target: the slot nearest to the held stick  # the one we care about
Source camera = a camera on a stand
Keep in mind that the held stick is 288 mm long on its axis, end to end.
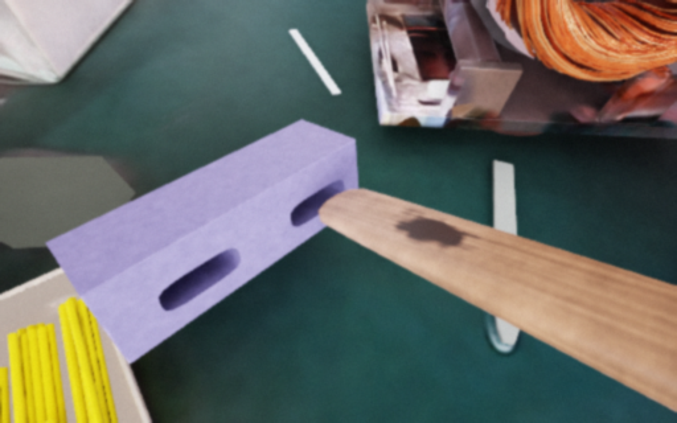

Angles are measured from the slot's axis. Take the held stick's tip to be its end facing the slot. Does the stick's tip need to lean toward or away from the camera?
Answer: It needs to lean toward the camera.
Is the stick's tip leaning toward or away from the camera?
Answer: It's leaning away from the camera.
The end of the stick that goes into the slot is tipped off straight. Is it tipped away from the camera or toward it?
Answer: away
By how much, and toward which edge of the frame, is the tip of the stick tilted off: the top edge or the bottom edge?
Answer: 3° toward the bottom edge
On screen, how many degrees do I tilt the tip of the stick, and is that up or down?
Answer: 3°, up
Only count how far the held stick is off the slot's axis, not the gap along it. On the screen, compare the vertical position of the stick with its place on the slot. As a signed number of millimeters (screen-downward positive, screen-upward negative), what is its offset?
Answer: -3 mm
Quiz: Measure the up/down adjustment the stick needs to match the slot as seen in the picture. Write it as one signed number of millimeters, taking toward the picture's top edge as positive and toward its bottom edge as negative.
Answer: -3 mm
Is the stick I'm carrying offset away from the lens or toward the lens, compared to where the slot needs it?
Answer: It's offset toward the lens.
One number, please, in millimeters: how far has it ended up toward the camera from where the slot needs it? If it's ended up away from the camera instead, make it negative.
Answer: +3 mm
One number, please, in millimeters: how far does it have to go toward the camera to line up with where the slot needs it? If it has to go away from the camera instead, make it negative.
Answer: -3 mm
